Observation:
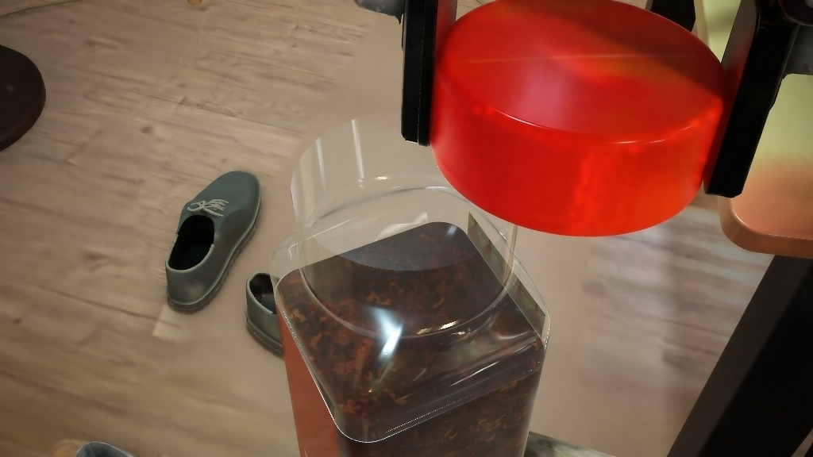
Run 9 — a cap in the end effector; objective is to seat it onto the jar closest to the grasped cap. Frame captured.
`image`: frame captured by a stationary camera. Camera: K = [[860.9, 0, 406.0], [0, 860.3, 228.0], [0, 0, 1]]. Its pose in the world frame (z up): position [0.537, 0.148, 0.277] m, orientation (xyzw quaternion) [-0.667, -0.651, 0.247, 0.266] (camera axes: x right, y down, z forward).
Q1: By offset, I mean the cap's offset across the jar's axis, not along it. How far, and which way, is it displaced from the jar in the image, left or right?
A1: 33 mm right
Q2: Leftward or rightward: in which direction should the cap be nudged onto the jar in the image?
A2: Leftward
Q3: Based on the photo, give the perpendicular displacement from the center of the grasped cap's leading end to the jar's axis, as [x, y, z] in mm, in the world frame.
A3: [-2.3, -32.7, 0.0]
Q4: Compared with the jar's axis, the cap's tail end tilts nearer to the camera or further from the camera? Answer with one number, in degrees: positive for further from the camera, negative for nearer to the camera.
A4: +5
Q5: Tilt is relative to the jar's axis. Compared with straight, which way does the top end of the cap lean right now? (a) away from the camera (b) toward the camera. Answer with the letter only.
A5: a
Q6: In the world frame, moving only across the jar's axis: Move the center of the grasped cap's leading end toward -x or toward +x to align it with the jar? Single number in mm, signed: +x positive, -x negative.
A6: -2
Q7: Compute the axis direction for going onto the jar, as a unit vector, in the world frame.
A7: [0.00, 0.00, -1.00]
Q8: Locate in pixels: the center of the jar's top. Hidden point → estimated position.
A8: (407, 182)
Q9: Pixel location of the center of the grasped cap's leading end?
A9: (565, 149)
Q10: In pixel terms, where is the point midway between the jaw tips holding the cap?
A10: (562, 161)
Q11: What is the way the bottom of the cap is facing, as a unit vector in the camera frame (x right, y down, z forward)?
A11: [-0.03, 0.74, 0.67]
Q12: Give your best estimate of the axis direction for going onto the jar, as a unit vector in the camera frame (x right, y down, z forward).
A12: [-0.02, 0.68, 0.74]
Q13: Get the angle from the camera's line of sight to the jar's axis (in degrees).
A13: 46°
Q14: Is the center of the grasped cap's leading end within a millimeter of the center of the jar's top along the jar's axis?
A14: No
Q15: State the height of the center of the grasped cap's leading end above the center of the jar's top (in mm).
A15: 12 mm
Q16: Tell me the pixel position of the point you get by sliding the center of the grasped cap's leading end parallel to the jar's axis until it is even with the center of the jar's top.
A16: (557, 188)
